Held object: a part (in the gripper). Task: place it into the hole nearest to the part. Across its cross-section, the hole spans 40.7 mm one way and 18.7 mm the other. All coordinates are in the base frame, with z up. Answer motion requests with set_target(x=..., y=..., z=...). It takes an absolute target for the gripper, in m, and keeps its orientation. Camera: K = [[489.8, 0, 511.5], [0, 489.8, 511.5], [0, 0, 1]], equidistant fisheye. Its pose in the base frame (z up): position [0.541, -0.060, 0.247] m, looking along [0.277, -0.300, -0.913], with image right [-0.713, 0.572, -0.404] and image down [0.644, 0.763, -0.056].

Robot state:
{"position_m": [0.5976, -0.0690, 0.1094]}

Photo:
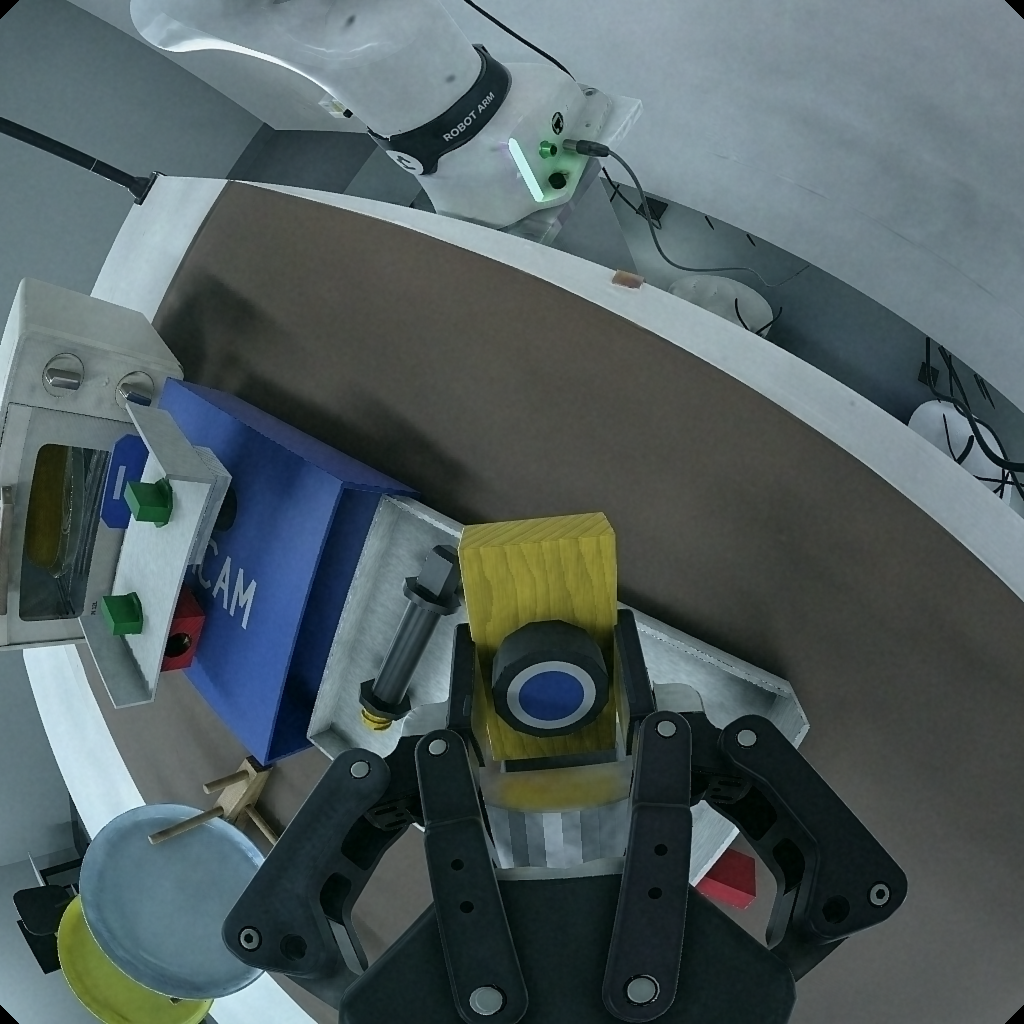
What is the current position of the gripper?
[0.5976, -0.0690, 0.1094]
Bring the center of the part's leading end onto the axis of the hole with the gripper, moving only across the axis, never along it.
set_target(x=0.5952, y=-0.0674, z=0.1103)
